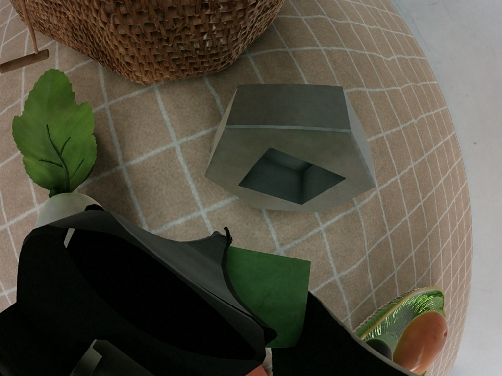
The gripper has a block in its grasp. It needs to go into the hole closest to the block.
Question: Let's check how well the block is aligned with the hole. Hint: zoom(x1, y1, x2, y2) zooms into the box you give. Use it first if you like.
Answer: zoom(140, 90, 390, 340)
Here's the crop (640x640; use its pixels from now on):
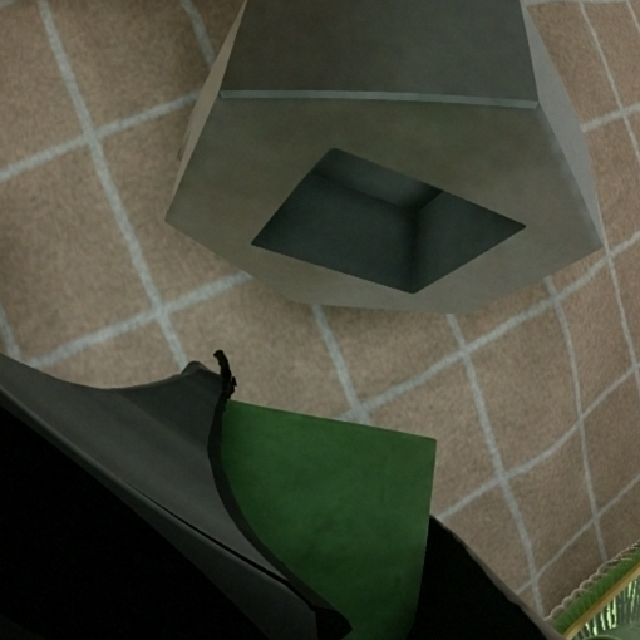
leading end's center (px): (288, 425)
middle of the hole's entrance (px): (380, 235)
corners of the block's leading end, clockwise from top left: (166, 413), (209, 386), (439, 433), (339, 448)
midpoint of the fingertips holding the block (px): (291, 483)
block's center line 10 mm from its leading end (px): (279, 486)
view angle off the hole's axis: 60.9°
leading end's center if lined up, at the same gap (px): (360, 429)
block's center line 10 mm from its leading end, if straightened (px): (279, 486)
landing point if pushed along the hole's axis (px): (316, 241)
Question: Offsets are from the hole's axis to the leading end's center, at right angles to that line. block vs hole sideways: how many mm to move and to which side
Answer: 11 mm, right
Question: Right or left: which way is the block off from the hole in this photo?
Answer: It's off to the left.
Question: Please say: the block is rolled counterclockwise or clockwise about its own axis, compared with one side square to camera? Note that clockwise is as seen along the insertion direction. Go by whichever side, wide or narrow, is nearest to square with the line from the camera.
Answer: clockwise
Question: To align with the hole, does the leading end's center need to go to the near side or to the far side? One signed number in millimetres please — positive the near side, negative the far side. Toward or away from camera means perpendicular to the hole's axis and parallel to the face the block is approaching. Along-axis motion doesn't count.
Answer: 5
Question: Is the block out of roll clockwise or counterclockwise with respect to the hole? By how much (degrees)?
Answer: 0.2° counterclockwise
